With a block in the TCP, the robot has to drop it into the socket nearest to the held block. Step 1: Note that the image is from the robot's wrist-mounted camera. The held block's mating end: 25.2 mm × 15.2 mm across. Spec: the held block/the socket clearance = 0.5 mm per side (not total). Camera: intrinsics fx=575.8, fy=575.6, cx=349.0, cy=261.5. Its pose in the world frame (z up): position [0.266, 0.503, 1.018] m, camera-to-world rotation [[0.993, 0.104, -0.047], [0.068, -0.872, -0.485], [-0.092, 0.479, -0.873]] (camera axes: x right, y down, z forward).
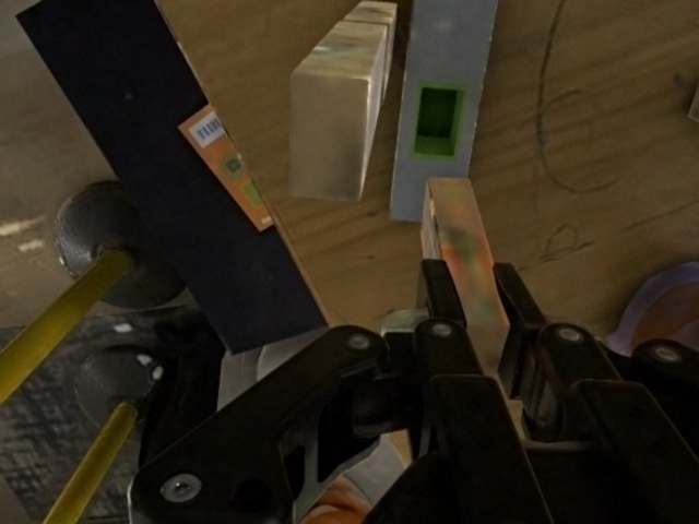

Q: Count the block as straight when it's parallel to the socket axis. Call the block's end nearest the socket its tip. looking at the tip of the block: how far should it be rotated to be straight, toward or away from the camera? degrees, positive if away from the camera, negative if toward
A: +9°
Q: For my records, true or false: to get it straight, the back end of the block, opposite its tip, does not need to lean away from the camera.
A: True
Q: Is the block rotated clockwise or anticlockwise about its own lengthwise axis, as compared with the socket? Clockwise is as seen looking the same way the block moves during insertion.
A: anticlockwise
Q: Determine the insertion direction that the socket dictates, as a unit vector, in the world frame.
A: [0.00, 0.00, -1.00]
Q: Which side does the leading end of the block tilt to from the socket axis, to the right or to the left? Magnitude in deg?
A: 1° left
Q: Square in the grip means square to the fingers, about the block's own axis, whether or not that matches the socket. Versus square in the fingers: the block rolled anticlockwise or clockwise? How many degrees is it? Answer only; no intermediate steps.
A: 2° anticlockwise
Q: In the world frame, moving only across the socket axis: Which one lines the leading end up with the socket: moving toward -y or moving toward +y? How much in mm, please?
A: 22.2 mm +y
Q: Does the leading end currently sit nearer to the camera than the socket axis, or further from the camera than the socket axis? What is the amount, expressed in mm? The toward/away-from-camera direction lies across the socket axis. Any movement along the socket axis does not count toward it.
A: 22.4 mm further
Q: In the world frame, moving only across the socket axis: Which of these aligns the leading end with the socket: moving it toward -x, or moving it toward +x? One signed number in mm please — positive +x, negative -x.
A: -3.9
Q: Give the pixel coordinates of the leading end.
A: (444, 207)
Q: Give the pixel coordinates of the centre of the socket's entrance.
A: (438, 122)
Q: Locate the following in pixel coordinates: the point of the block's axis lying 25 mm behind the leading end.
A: (451, 247)
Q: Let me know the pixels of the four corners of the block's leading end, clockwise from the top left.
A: (426, 176), (469, 177), (460, 235), (420, 234)
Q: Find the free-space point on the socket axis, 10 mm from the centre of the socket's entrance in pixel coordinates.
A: (439, 129)
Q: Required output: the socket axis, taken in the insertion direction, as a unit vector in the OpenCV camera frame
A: [0.09, -0.48, 0.87]
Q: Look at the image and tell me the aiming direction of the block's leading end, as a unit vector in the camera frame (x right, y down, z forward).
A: [0.03, -0.61, 0.79]
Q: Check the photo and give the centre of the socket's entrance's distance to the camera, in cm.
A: 23.6 cm
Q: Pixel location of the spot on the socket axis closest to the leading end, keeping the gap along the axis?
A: (442, 147)
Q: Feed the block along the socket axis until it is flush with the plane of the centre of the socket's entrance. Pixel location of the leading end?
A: (440, 176)
